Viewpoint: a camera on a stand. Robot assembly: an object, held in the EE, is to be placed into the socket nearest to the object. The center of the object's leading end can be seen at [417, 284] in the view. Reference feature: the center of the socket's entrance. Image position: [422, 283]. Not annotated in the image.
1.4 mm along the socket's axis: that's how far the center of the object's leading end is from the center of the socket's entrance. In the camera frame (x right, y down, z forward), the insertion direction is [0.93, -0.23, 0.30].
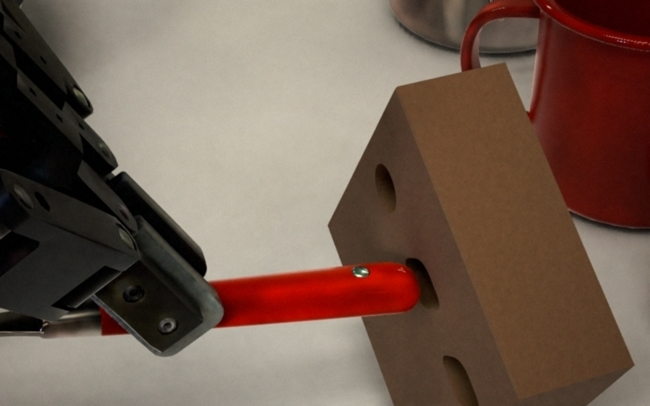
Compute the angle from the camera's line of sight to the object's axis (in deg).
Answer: 70
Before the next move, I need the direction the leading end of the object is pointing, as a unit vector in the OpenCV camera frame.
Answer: [0.95, -0.09, 0.28]
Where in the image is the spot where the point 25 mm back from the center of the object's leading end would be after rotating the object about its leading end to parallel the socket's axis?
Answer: [331, 307]
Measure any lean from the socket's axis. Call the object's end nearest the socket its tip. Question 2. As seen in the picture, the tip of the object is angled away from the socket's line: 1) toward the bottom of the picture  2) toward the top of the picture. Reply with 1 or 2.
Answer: 1
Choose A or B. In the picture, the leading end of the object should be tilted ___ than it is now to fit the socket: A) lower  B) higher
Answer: B
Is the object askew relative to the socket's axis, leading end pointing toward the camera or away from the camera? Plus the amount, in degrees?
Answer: 0°
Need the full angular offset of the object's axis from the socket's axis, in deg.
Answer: 8
